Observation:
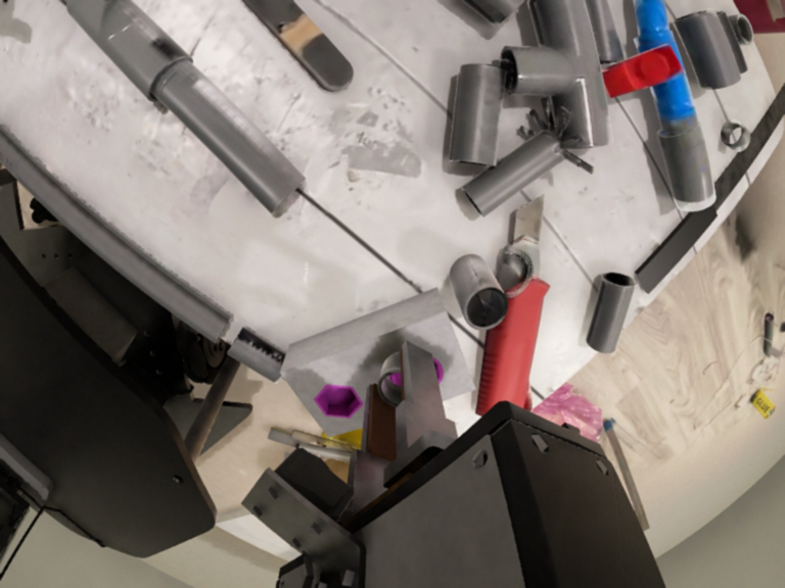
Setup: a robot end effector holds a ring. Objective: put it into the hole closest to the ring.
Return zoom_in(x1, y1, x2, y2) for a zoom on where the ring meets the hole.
zoom_in(340, 290, 480, 430)
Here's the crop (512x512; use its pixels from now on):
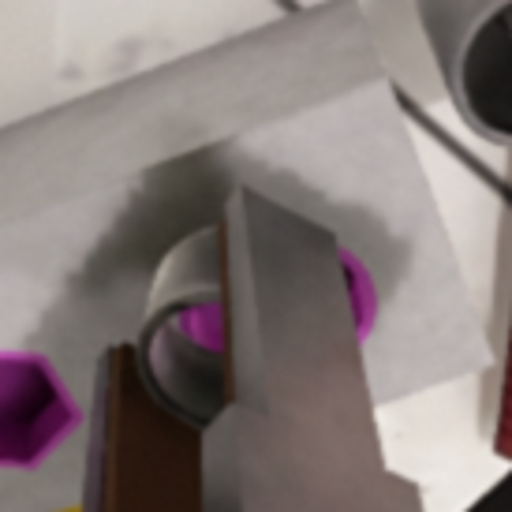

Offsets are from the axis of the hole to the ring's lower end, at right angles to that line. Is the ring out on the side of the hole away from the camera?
No

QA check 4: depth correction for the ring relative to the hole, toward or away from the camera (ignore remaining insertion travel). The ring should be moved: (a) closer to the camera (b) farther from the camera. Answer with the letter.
b

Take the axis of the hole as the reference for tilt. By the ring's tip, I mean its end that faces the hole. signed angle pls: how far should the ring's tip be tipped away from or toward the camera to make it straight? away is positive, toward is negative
-5°

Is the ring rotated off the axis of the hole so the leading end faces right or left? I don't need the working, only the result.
right

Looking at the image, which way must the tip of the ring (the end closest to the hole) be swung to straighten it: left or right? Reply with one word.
left

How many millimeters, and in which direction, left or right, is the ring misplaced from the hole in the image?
5.5 mm, left

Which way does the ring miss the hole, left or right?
left
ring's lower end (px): (238, 295)
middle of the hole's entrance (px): (277, 313)
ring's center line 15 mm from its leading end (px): (224, 354)
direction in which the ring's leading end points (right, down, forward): [0.16, -0.37, 0.91]
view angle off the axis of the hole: 39 degrees
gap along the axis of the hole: 0.0146 m
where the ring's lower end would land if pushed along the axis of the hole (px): (231, 239)
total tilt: 13 degrees
